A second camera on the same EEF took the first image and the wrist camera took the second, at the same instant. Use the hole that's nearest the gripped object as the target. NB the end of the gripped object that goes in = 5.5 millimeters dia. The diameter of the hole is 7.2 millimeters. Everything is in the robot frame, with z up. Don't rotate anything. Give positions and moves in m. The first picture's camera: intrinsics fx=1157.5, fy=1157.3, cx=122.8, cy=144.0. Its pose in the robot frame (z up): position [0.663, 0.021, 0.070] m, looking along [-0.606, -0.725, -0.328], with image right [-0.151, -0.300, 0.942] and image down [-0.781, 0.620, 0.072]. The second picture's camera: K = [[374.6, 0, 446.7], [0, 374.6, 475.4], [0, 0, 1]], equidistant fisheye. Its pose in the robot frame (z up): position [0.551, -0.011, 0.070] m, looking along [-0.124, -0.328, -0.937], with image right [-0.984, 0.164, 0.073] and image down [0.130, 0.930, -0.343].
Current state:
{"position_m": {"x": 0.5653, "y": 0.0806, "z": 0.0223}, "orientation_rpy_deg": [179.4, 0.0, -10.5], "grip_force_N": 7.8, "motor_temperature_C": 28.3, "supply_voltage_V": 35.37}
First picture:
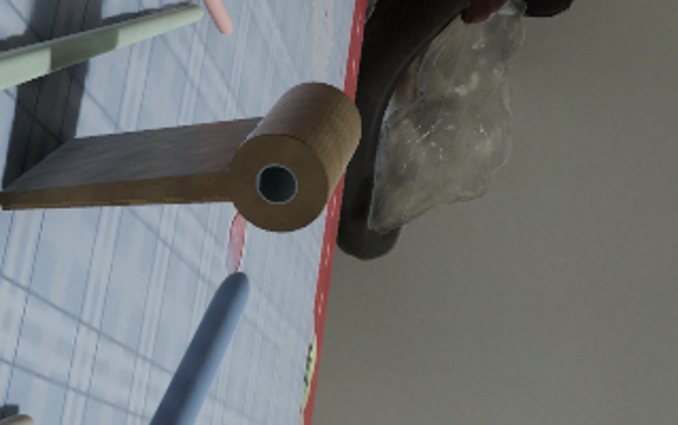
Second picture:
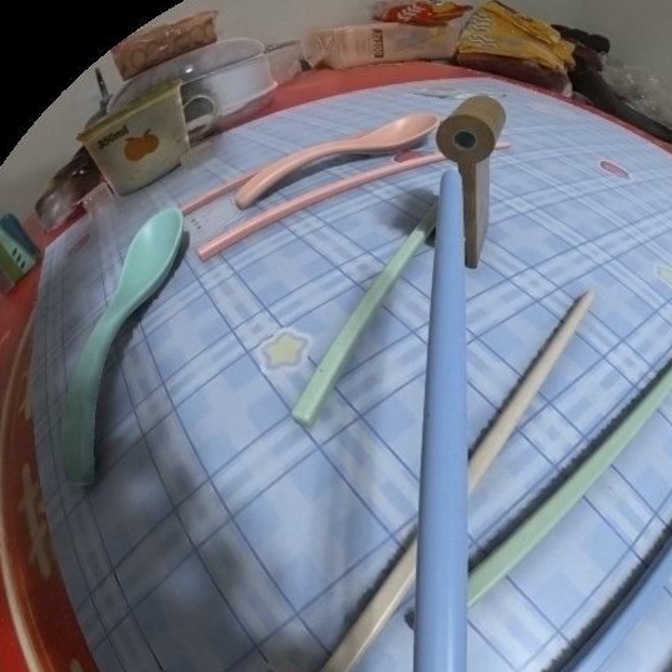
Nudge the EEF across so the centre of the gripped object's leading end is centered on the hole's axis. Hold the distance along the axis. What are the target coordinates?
{"x": 0.5678, "y": 0.0796, "z": 0.0199}
